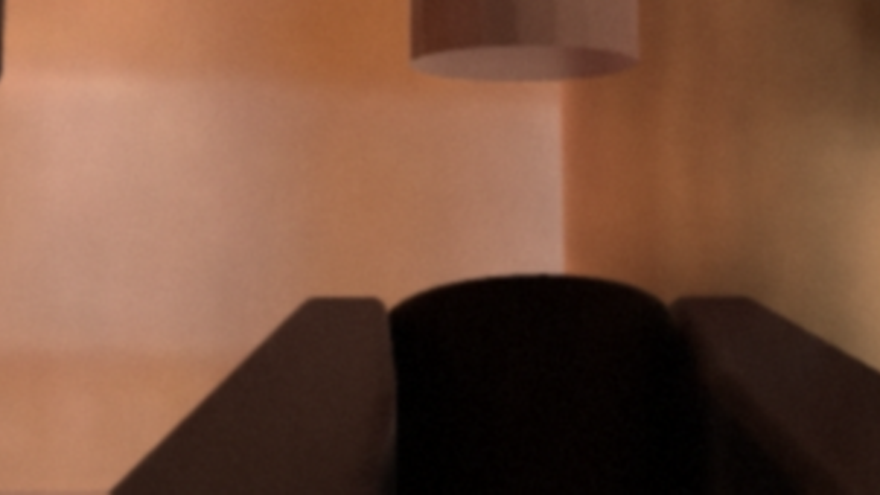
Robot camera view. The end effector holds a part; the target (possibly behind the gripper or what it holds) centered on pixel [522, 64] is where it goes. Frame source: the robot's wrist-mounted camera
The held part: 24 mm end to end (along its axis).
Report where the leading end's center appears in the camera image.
(526, 313)
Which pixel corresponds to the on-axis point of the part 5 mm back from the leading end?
(530, 411)
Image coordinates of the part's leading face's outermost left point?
(382, 317)
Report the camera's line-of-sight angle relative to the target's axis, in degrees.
81°
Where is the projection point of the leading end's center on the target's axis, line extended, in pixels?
(527, 304)
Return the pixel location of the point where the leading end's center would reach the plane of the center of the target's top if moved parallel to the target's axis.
(521, 92)
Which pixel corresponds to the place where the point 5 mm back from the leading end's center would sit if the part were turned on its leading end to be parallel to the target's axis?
(528, 414)
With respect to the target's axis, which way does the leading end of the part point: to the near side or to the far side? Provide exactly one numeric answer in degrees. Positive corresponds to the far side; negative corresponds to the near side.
14
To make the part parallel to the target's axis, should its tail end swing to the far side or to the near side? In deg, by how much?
far side, 14°
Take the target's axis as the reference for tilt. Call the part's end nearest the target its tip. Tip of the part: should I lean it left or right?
Right.
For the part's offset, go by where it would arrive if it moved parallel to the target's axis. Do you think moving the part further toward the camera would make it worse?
No
